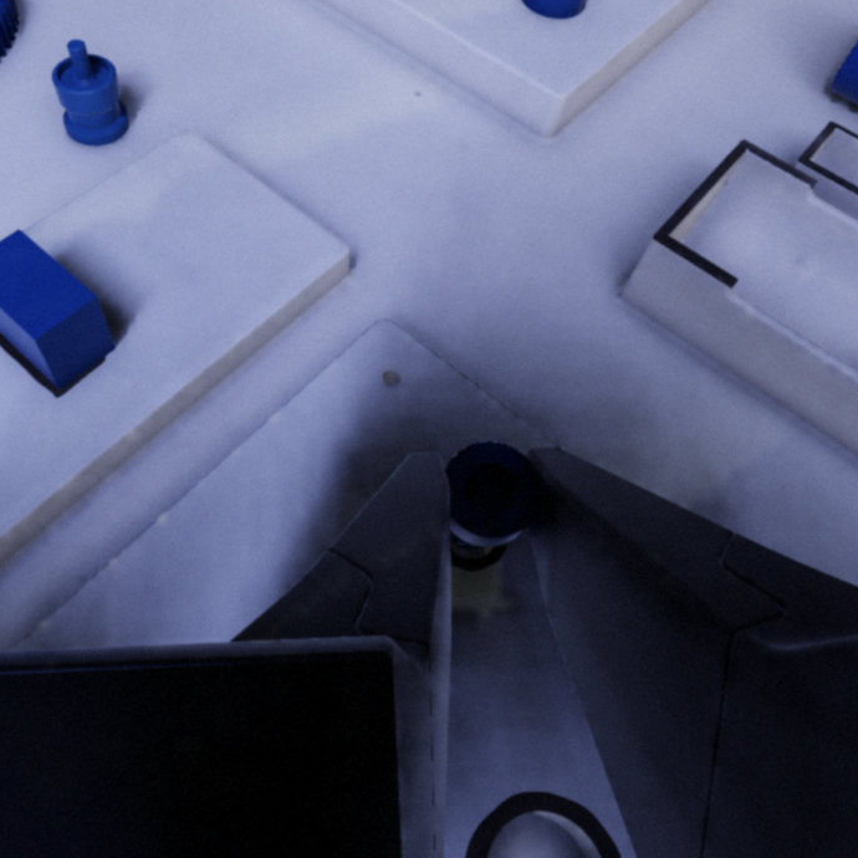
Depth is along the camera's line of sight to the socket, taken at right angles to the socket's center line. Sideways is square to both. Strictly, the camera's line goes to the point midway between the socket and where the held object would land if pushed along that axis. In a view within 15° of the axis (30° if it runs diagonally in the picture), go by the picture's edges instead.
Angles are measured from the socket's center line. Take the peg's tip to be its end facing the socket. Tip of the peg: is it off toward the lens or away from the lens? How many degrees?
Away from the lens, 14°
